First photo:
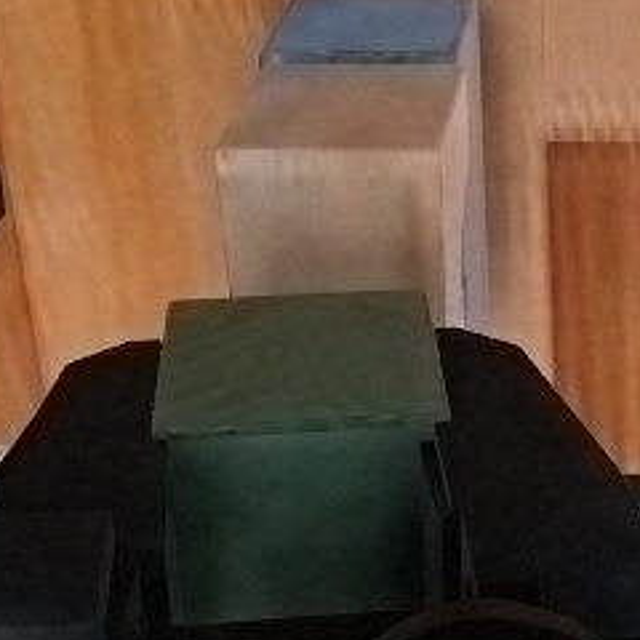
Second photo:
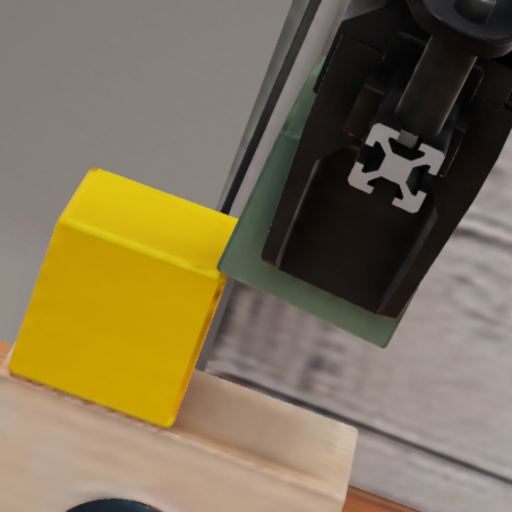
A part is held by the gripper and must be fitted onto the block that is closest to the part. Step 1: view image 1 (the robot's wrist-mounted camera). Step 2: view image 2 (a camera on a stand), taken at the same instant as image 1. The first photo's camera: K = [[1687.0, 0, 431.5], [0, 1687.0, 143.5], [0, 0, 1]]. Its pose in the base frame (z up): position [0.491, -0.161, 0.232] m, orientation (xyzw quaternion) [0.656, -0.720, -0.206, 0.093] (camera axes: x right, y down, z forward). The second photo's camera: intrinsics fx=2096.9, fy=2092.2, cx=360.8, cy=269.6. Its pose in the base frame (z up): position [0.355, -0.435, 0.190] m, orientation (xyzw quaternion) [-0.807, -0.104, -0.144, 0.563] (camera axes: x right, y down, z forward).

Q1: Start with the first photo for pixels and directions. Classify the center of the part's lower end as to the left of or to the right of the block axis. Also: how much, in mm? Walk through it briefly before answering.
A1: Leading end at (302, 411), block at (332, 260)
Gap along the axis ≈ 31.4 mm
Pushed straight on, it lands at (352, 275)
Its miss has a component of 23.7 px to the right
Scale that way ≈ 7.74 px/mm
Offset = 23.7 / 7.74 = 3.1 mm
Answer: 3.1 mm right
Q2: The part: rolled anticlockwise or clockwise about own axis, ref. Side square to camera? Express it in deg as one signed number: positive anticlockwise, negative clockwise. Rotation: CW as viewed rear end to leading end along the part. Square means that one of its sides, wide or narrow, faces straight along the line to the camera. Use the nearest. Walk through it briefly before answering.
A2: Across its leading end, its midline runs from (176, 418) to (428, 405)
Square to the camera, that would run from (176, 417) to (428, 406)
So it's rolled about 1° anticlockwise
Answer: 1
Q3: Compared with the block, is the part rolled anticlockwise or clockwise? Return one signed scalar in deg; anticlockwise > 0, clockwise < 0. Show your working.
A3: Across its leading end, its midline runs from (176, 418) to (428, 405)
Matched to the block, that would run from (176, 422) to (427, 401)
So it's rolled about 2° clockwise
Answer: -2
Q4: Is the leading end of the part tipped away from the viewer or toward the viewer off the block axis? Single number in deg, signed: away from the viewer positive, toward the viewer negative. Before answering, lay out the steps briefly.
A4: Leading end at (302, 411)
20 mm back along its center line: (306, 509)
If it were straight, that would be at (262, 522)
The difference has a component of 23.0 px toward the viewer
At about 7.8 px/mm, that's 23.0 / 7.8 = 2.9 mm
Its rear end leans asin(2.9 / 20) = 8° that way, so its leading end points away from the viewer
Answer: 8
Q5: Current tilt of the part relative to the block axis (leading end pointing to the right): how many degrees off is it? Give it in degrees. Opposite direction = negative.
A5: -11
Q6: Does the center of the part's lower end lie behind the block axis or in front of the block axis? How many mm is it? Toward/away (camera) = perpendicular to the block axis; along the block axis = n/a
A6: 1.0 mm behind
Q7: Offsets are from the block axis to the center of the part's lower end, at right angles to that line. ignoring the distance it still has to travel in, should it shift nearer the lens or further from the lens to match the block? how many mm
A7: nearer the lens, 1.0 mm
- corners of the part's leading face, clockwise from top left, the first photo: (167, 297), (426, 285), (429, 518), (184, 533)
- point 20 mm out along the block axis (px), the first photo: (300, 342)
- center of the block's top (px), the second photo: (267, 429)
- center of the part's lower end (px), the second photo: (318, 267)
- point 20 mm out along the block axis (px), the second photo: (307, 327)
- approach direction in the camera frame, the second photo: [-0.35, 0.88, 0.33]
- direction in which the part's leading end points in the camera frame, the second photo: [-0.39, 0.76, 0.53]
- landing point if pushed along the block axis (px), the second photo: (254, 430)
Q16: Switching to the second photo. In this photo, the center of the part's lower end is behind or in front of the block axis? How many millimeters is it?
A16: 2.5 mm in front
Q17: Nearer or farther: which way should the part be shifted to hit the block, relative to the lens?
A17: Farther
